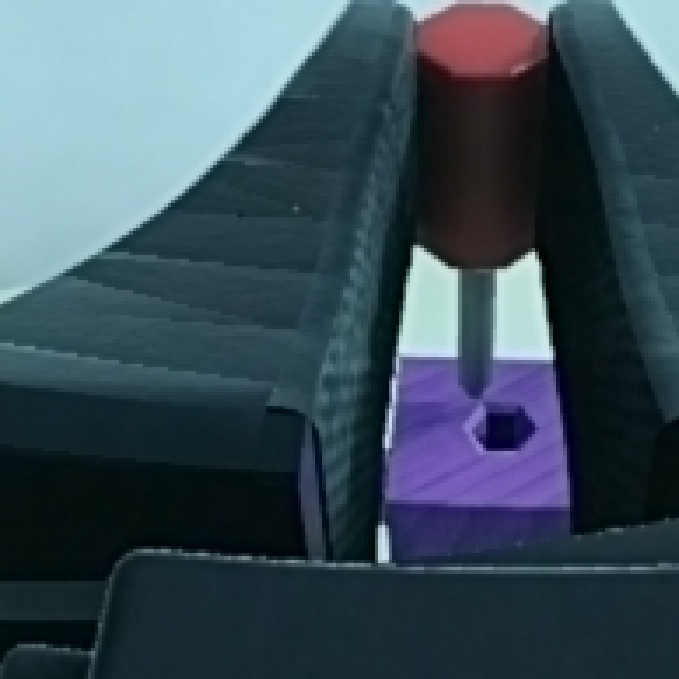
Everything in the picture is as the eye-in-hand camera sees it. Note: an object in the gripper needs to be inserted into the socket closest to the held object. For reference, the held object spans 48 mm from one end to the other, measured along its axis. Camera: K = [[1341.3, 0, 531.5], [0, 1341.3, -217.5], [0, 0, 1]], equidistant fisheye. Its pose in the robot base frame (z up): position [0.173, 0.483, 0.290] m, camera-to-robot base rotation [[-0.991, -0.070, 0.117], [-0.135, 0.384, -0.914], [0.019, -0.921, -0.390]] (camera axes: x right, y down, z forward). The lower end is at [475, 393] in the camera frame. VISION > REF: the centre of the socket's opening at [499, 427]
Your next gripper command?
Shift the object 2.7 mm right and 2.9 mm closer to the camera. Then push it straight in.
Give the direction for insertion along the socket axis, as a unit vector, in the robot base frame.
[0.00, 0.00, -1.00]
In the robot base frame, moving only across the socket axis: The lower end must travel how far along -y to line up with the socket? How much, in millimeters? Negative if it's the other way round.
-2.4
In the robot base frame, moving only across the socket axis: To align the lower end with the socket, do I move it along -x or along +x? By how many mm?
-x, 3.1 mm
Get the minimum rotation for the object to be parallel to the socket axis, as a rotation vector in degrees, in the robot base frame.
[-1, 1, 0]
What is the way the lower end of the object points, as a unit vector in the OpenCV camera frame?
[-0.04, 0.93, 0.37]
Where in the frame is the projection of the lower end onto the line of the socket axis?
[500, 412]
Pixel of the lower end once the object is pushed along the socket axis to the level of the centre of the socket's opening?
[475, 408]
